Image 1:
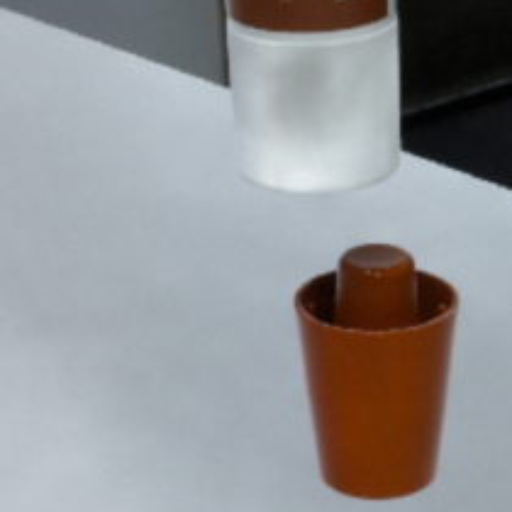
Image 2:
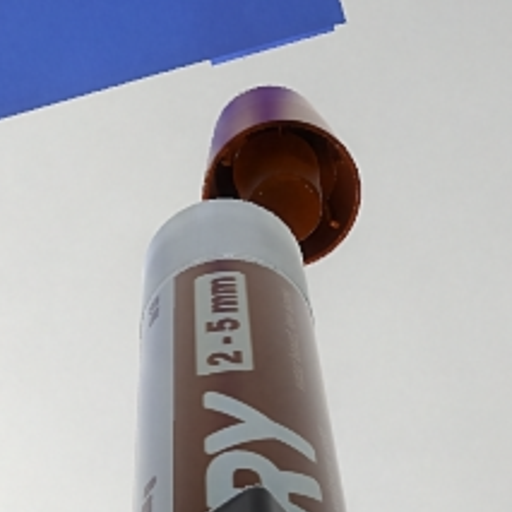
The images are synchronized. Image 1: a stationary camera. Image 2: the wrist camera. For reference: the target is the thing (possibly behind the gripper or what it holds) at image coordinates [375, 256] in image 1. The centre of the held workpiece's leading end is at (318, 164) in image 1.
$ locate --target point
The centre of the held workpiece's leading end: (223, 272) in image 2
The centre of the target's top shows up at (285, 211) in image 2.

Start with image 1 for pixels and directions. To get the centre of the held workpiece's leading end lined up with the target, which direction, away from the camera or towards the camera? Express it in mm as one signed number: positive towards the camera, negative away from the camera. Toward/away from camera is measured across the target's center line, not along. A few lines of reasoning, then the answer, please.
Image 1: leading end at (318, 164), target at (375, 256)
Image 2: leading end at (223, 272), target at (285, 211)
Let g be the gap along the axis, d the offset away from image 1's camera, and s the offset to the right in image 1
s ≈ -6.2 mm
In image 1 it looks 9.9 mm out along the axis: 0.92 g + 0.4 d + 0.01 s = 9.9
In image 2 it looks 4.9 mm out along the axis: 0.35 g - 0.72 d + 0.6 s = 4.9
Solving: g = 13.2 mm, d = -5.5 mm
So: -5.5
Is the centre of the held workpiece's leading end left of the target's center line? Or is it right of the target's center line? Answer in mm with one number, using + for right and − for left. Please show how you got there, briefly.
Leading end at (318, 164), target at (375, 256)
Gap along the axis ≈ 13.2 mm
Pushed straight on, it lands at (321, 276)
Its miss has a component of 54.7 px left
Scale that way ≈ 8.86 px/mm
Offset = 54.7 / 8.86 = 6.2 mm
So: -6.2
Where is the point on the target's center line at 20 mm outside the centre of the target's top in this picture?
(374, 86)
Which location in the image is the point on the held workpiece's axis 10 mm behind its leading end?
(314, 75)
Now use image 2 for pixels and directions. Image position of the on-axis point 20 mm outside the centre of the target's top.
(301, 276)
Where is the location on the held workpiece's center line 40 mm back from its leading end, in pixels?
(234, 449)
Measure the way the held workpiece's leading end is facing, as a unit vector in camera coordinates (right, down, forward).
[0.01, -0.44, 0.90]
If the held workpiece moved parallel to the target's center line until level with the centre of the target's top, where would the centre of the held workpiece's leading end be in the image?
(217, 230)
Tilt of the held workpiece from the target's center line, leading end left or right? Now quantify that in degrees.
Right, 1°
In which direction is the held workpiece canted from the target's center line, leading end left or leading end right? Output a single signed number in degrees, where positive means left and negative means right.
-1
